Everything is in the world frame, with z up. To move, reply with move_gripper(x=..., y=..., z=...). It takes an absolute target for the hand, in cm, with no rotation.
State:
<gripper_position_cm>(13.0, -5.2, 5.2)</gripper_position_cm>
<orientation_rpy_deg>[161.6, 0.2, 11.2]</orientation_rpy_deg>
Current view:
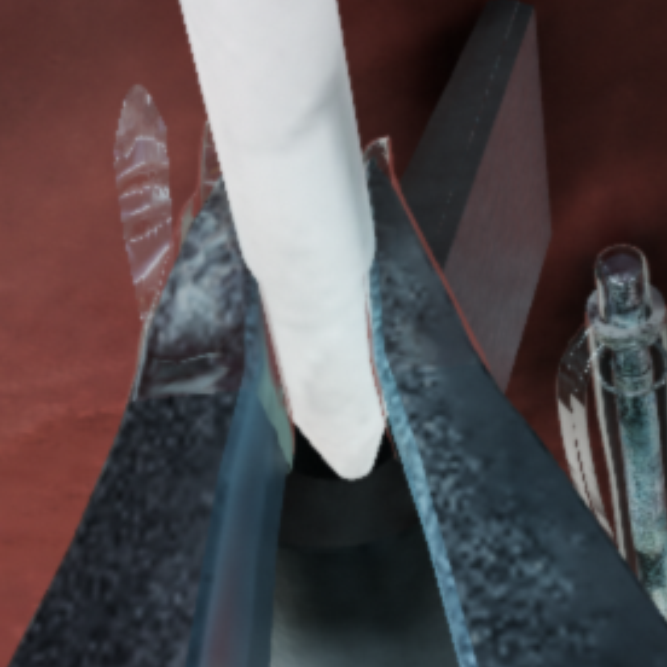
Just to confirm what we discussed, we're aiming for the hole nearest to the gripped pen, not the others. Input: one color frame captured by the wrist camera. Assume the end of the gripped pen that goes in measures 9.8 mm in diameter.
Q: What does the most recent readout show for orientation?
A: [161.6, 0.2, 11.2]
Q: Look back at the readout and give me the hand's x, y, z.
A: (13.0, -5.2, 5.2)
